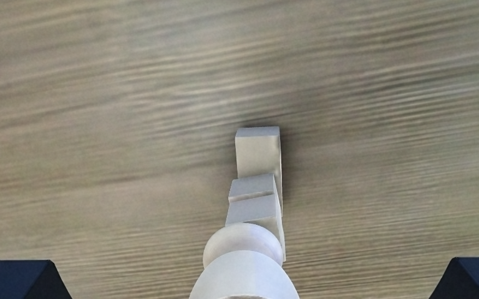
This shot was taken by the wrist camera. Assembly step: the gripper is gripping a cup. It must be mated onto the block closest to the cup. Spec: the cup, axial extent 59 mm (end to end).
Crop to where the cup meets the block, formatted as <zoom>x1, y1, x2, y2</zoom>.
<zoom>160, 149, 310, 299</zoom>
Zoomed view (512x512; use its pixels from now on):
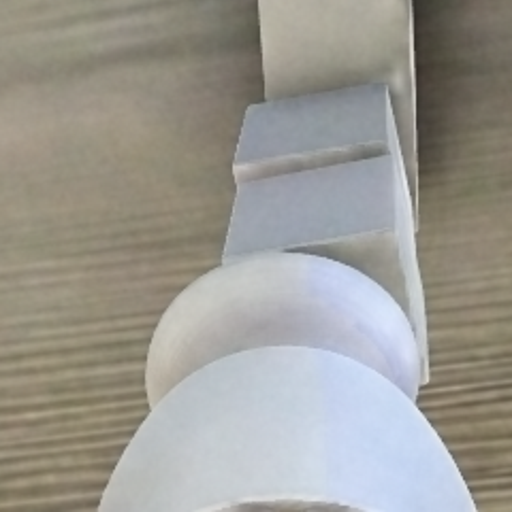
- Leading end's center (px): [282, 370]
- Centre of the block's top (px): [326, 326]
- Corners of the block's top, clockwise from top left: [217, 263], [396, 230], [432, 388], [260, 416]
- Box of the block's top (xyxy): [217, 230, 432, 416]
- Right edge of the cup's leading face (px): [419, 376]
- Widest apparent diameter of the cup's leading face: 271 px
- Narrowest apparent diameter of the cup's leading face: 231 px
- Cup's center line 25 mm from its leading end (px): [285, 480]
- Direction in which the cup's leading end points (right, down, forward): [0.00, -0.31, 0.95]
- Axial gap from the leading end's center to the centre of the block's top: 15.7 mm
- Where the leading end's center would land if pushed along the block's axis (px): [288, 314]
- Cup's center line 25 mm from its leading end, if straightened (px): [272, 480]
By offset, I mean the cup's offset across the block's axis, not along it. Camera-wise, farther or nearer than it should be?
Nearer
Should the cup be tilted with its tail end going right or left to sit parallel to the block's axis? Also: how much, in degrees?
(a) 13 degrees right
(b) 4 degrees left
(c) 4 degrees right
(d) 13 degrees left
b
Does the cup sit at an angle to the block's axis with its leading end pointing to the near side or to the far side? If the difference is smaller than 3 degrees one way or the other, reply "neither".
neither
